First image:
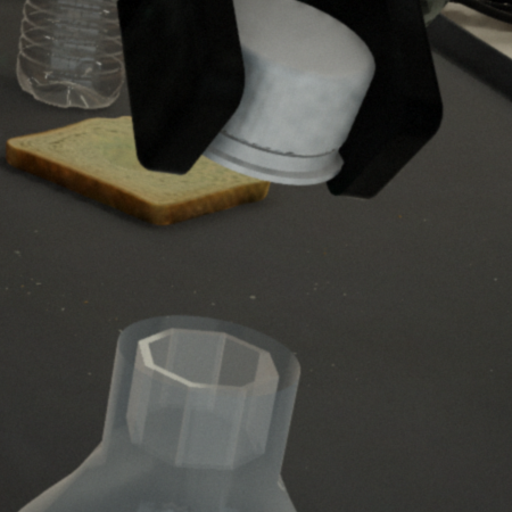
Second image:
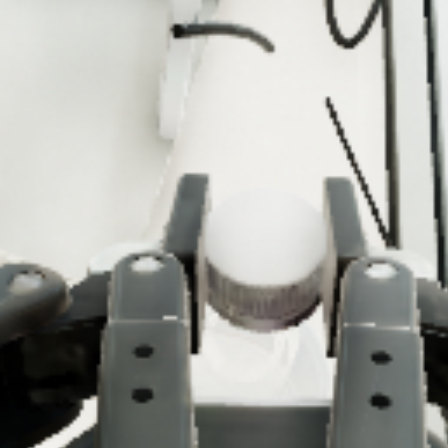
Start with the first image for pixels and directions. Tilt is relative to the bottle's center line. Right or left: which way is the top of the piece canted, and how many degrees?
Right, 10.6 degrees

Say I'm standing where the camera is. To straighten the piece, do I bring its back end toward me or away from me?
Away

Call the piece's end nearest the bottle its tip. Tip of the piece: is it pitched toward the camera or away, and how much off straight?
Away, 8.6°

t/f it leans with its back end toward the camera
true
